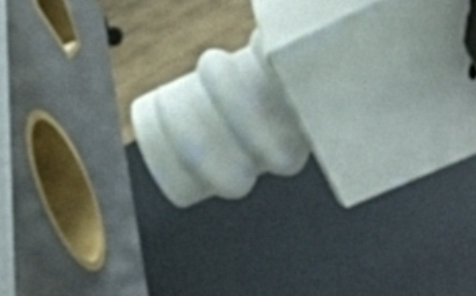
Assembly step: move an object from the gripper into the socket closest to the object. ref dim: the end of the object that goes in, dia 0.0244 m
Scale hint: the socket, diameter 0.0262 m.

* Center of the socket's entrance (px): x=68, y=189
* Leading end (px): x=158, y=154
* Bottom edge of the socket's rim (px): x=95, y=259
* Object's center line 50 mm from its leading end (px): x=438, y=26
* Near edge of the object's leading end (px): x=144, y=160
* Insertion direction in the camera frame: [-0.92, 0.35, 0.16]
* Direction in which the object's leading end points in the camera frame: [-0.89, 0.40, 0.22]
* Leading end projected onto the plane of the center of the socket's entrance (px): x=69, y=189
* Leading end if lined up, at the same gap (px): x=157, y=154

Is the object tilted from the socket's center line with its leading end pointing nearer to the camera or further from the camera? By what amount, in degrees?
Further, 4 degrees

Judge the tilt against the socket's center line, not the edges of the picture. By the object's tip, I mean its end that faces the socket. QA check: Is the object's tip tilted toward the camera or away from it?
The tip is tilted 4° away from the camera.

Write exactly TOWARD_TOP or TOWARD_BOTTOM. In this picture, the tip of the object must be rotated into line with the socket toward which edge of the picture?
TOWARD_TOP

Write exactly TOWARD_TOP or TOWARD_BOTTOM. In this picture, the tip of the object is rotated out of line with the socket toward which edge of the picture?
TOWARD_BOTTOM
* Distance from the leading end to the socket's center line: 0.6 mm
